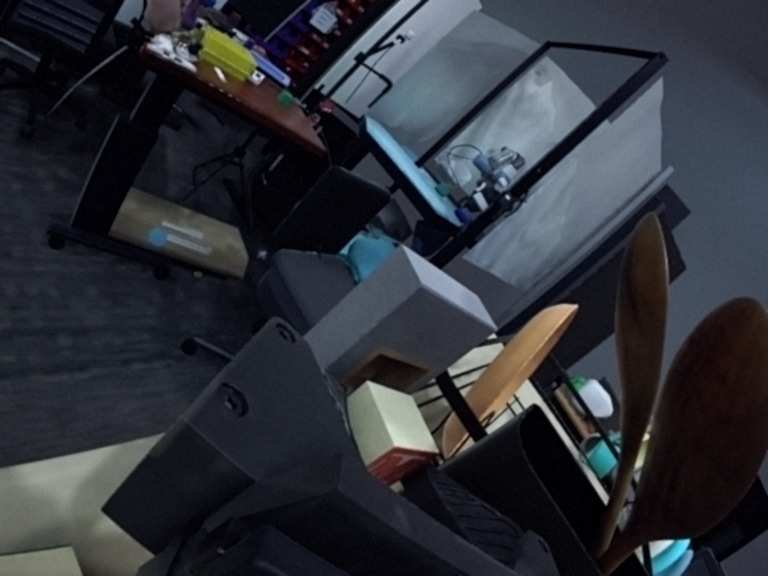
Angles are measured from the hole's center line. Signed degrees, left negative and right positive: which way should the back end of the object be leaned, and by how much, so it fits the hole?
-4°
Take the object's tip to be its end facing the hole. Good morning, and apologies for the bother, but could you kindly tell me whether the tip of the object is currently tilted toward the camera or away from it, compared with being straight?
Away
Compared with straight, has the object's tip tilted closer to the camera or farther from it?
Farther from the camera.
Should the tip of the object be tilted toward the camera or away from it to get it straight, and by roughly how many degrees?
Toward the camera, 3°
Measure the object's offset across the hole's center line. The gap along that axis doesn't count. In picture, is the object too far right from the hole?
No
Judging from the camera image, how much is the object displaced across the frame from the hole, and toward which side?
8.7 mm toward the left
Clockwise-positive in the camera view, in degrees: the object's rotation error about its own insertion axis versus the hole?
4°
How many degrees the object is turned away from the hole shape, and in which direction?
4° clockwise
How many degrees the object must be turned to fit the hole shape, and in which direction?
4° counterclockwise
